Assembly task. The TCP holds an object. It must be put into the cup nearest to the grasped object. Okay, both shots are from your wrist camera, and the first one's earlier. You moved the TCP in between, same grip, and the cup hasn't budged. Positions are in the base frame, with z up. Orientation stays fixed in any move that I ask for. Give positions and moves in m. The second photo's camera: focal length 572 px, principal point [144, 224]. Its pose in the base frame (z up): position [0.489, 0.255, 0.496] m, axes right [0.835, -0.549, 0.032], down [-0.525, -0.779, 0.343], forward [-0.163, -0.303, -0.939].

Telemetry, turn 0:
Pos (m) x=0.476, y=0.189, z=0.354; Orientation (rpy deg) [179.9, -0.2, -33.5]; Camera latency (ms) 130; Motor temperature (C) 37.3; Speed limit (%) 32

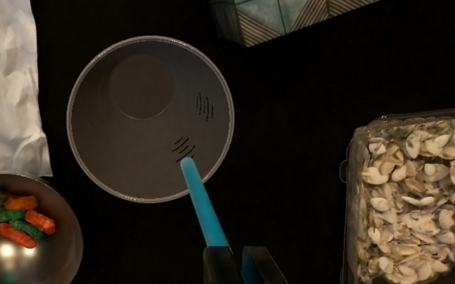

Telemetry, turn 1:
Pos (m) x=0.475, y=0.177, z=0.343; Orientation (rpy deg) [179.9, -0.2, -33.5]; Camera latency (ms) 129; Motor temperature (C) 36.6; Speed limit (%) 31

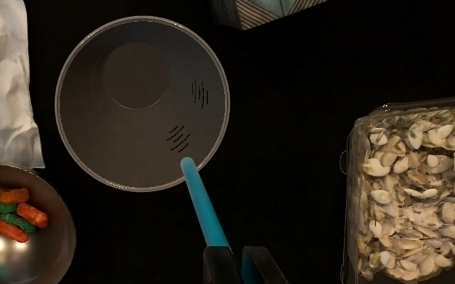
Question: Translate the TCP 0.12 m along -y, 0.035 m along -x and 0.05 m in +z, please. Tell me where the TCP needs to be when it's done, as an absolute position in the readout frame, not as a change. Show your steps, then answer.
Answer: Now at x=0.475, y=0.177, z=0.343
Move by x=-0.035, y=-0.120, z=0.050
x: 0.475 - 0.035 = 0.440
y: 0.177 - 0.120 = 0.057
z: 0.343 + 0.050 = 0.393
So: x=0.440, y=0.057, z=0.393
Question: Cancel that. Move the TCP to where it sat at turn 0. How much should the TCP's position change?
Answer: x=0.001, y=0.012, z=0.011
